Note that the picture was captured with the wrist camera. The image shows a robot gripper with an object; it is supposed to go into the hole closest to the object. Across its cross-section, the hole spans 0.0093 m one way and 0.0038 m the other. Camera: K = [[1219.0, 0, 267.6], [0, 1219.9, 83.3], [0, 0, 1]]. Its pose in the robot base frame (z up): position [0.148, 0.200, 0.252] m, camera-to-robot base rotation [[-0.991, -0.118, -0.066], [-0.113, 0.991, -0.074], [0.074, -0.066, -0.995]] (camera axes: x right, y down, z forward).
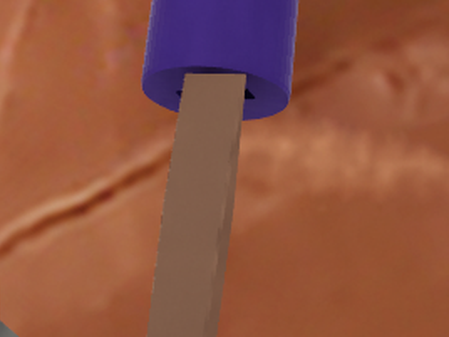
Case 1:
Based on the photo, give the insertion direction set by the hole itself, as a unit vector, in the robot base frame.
[0.00, -0.95, -0.30]
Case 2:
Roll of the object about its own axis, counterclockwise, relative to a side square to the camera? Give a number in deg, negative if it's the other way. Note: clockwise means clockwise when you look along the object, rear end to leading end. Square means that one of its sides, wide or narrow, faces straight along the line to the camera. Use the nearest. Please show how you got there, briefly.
Across its leading end, its midline runs from [185, 74] to [246, 74]
Square to the camera, that would run from [180, 69] to [250, 79]
So it's rolled about 31° counterclockwise
=> 31
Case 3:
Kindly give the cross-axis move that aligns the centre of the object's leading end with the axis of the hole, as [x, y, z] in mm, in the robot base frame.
[-0.5, 2.5, -7.9]
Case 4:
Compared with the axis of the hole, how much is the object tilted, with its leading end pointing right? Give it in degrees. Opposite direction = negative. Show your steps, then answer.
Leading end at [215, 74]
20 mm back along its center line: [192, 250]
If it were straight, that would be at [196, 245]
The difference has a component of 3.4 px left
At about 9.17 px/mm, that's 3.4 / 9.17 = 0.4 mm
Its rear end leans asin(0.4 / 20) = 1° that way, so its leading end points right
=> 1
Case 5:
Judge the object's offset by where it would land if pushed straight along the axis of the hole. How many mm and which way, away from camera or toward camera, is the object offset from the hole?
8.3 mm toward the camera.
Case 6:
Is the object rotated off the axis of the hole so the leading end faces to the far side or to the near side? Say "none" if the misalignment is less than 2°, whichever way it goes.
Near side
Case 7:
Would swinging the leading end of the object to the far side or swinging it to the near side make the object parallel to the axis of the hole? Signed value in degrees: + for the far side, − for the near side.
10
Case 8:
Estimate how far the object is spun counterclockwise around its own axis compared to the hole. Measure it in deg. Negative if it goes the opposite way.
6
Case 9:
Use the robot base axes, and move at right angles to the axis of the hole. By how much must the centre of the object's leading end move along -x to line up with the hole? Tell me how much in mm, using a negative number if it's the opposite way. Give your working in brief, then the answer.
Move right ≈ 0.3 mm, along [-1.00, -0.01, 0.02]
Move to the far side ≈ 8.3 mm, along [-0.02, 0.30, -0.95]
x: 0.3 × -1.0 + 8.3 × -0.02 = -0.5 mm
=> 0.5
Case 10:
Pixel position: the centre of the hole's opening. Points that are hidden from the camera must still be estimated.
[215, 94]
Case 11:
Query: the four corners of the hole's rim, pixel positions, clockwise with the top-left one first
[173, 90], [245, 87], [256, 98], [186, 102]
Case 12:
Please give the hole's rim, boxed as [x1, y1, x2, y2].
[173, 87, 256, 102]
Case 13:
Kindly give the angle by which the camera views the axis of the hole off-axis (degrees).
69
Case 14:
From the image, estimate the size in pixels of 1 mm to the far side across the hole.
3.0
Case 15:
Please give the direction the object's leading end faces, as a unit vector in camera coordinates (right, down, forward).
[0.12, -0.97, 0.20]
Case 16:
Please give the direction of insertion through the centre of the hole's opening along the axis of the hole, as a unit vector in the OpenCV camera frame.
[0.09, -0.93, 0.37]
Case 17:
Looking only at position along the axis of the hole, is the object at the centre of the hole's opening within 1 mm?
Yes
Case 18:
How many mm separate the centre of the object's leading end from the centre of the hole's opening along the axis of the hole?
0.7 mm
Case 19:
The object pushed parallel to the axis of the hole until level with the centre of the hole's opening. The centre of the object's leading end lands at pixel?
[215, 68]
